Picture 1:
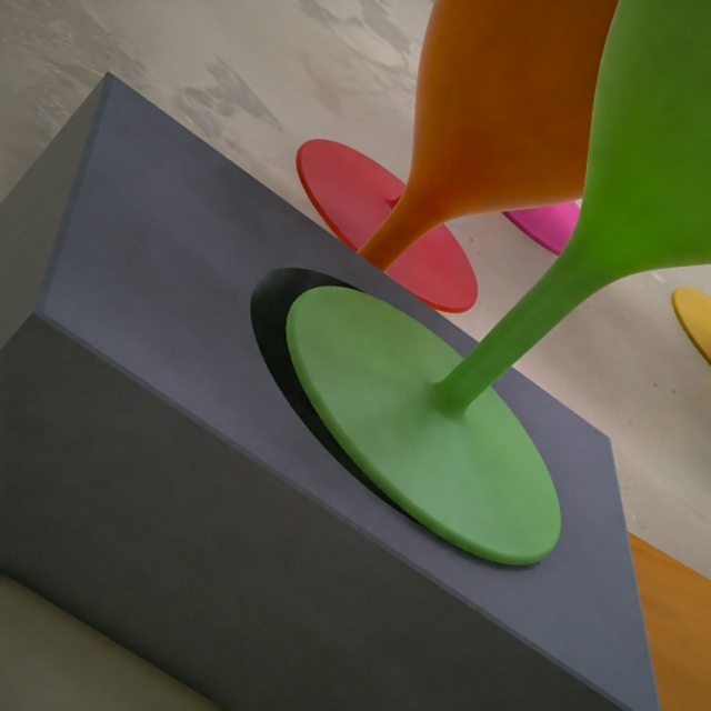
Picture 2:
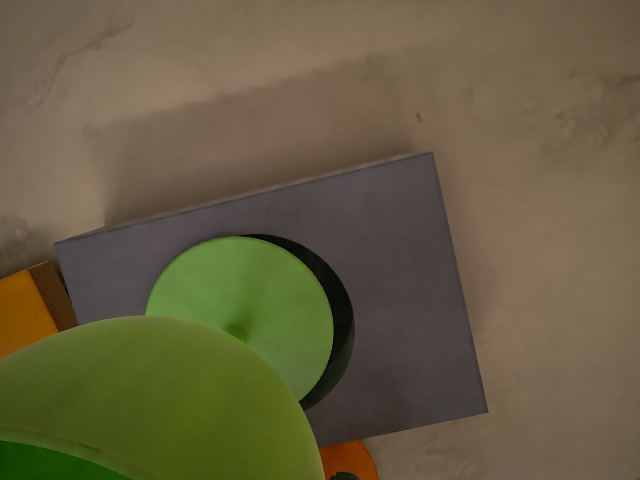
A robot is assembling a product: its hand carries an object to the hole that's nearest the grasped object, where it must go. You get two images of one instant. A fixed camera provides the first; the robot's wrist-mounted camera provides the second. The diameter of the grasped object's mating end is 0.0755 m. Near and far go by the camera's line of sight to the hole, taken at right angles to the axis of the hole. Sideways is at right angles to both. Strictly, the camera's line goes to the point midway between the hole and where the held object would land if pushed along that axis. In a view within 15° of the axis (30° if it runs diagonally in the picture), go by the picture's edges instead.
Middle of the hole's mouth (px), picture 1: (395, 402)
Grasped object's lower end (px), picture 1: (423, 424)
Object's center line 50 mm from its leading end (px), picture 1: (585, 265)
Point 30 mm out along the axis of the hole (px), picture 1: (489, 308)
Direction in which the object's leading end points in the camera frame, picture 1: [-0.64, 0.65, 0.41]
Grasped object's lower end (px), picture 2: (239, 329)
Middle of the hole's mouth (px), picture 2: (258, 329)
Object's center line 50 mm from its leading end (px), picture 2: (211, 377)
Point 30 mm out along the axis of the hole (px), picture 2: (246, 355)
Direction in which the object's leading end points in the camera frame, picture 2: [0.04, -0.15, 0.99]
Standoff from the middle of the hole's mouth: 1 mm
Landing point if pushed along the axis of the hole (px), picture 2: (239, 329)
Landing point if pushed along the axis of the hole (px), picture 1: (421, 426)
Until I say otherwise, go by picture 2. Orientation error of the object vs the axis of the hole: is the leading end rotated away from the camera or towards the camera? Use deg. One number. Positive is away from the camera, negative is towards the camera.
0
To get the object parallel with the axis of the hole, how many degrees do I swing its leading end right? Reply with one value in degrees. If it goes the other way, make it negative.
0
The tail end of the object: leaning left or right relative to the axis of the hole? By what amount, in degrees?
0 deg
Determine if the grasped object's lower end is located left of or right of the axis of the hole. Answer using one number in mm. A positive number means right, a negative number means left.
-7
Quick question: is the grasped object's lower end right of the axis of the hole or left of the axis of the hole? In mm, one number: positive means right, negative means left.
-7
